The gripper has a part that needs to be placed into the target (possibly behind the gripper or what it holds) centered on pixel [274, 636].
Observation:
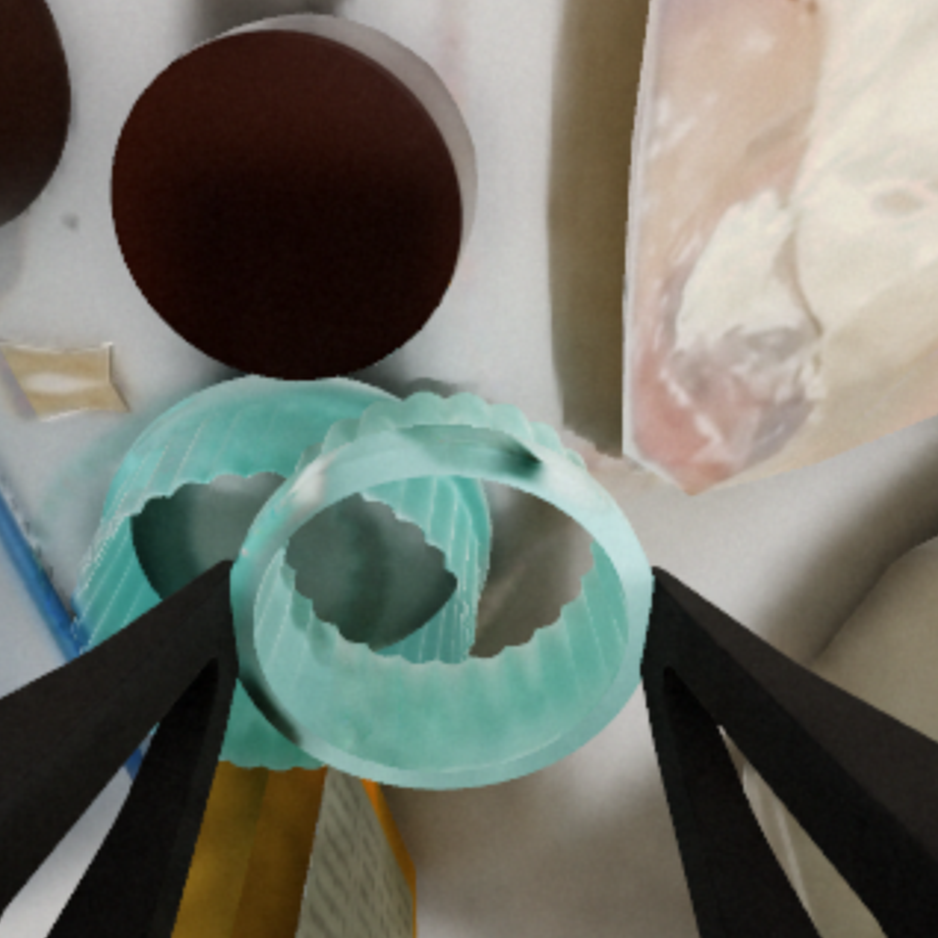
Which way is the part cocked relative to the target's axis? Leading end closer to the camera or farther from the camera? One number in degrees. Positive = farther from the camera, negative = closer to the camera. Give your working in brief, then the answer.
Leading end at (439, 541)
20 mm back along its center line: (440, 618)
If it were straight, that would be at (440, 619)
The difference has a component of 0.5 px closer to the camera
At about 4.89 px/mm, that's 0.5 / 4.89 = 0.1 mm
Its back end leans asin(0.1 / 20) = 0° that way
=> 0
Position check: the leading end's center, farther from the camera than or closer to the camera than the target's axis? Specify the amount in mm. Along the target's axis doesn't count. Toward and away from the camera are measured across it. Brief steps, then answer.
Leading end at (439, 541), target at (274, 636)
Gap along the axis ≈ 1.6 mm
Pushed straight in, it lands at (439, 536)
Its miss has a component of 120.2 px closer to the camera
Scale that way ≈ 4.05 px/mm
Offset = 120.2 / 4.05 = 29.7 mm
=> Closer, 29.7 mm
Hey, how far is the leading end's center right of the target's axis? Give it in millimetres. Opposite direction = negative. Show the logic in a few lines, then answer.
Leading end at (439, 541), target at (274, 636)
Gap along the axis ≈ 1.6 mm
Pushed straight in, it lands at (439, 536)
Its miss has a component of 147.8 px right
Scale that way ≈ 5.09 px/mm
Offset = 147.8 / 5.09 = 29.0 mm
=> 29.0
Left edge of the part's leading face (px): (271, 518)
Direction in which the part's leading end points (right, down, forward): [-0.01, -0.37, 0.93]
